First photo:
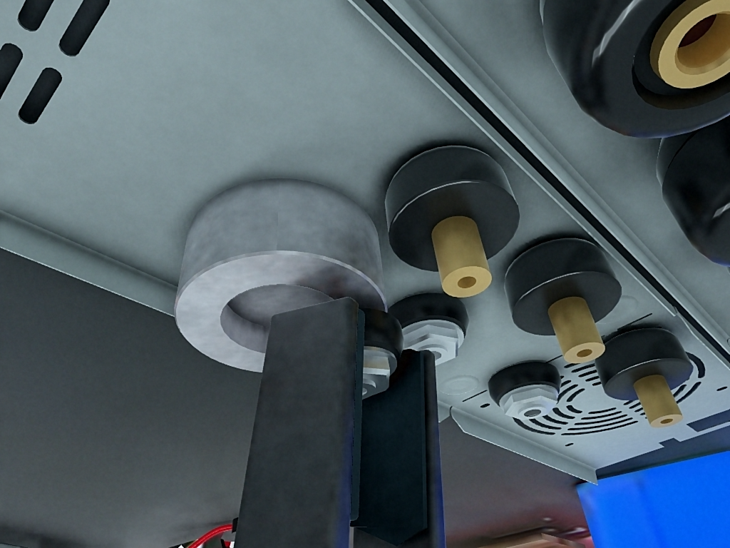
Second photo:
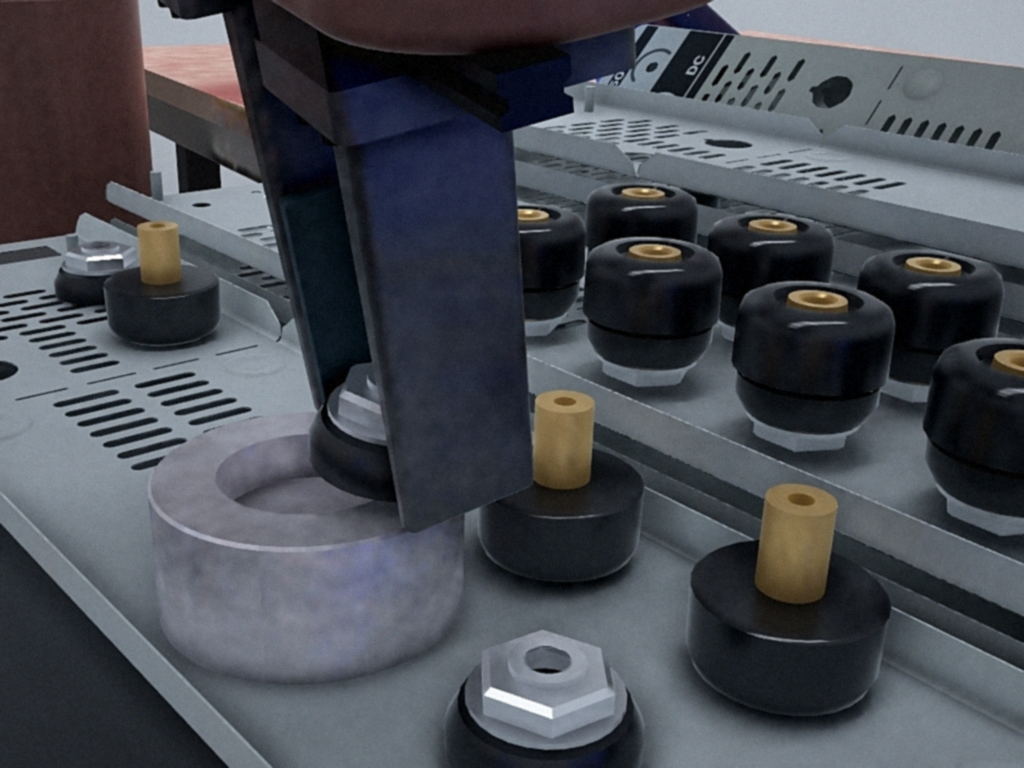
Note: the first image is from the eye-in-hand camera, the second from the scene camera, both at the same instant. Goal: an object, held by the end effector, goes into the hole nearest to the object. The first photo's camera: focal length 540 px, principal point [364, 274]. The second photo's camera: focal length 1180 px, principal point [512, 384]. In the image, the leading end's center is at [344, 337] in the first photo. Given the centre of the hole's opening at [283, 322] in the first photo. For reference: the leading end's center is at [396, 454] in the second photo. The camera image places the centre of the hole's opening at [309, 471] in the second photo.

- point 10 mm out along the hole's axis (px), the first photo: [282, 355]
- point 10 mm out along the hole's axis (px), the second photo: [307, 418]
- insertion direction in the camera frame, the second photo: [-0.03, 0.93, 0.37]
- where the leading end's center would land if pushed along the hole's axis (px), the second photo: [396, 480]
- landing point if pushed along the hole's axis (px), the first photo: [343, 322]
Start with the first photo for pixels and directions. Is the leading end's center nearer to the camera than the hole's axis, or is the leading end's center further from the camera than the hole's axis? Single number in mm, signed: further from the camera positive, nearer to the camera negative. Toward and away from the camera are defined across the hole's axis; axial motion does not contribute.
0.5
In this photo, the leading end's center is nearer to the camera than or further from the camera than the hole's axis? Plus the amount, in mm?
0.5 mm further
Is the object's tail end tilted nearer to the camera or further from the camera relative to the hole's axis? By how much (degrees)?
5° further
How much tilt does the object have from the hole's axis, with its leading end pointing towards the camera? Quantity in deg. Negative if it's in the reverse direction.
5
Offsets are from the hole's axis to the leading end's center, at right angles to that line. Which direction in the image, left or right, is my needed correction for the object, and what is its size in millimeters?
Left, 15.6 mm
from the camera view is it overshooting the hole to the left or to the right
to the right
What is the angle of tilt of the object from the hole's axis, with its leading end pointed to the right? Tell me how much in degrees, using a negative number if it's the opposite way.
-5
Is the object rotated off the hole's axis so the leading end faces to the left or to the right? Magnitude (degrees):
5° left
